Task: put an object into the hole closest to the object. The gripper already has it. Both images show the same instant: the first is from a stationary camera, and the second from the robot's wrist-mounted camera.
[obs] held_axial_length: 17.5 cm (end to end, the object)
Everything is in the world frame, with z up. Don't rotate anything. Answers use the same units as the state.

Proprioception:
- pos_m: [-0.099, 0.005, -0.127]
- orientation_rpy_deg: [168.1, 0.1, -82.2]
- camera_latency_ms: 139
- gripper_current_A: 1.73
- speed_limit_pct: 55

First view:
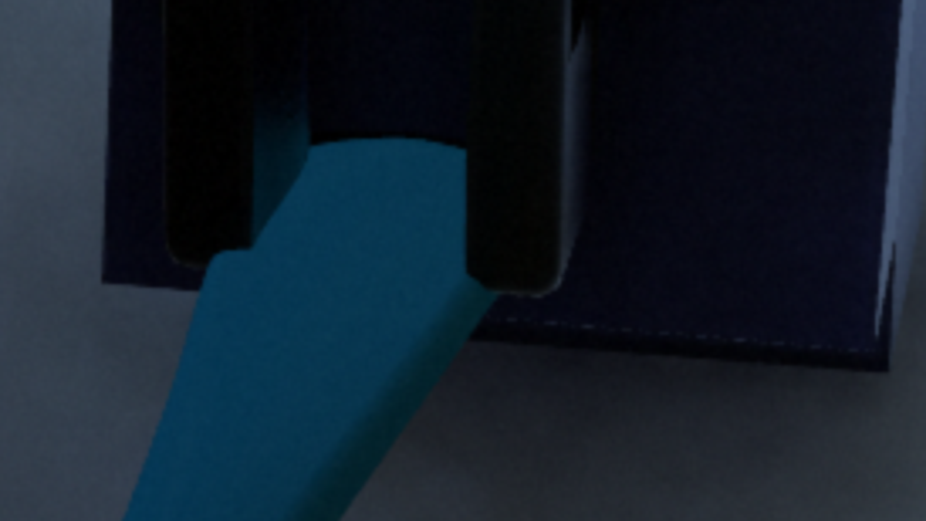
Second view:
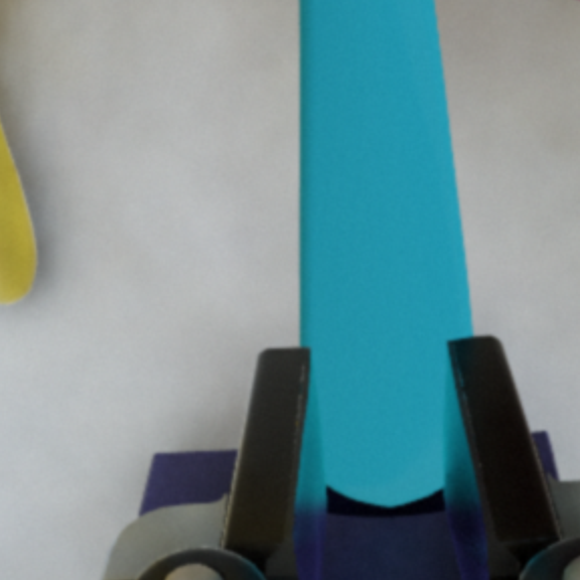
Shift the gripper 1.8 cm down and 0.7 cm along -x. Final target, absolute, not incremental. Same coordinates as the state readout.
[-0.106, 0.005, -0.145]
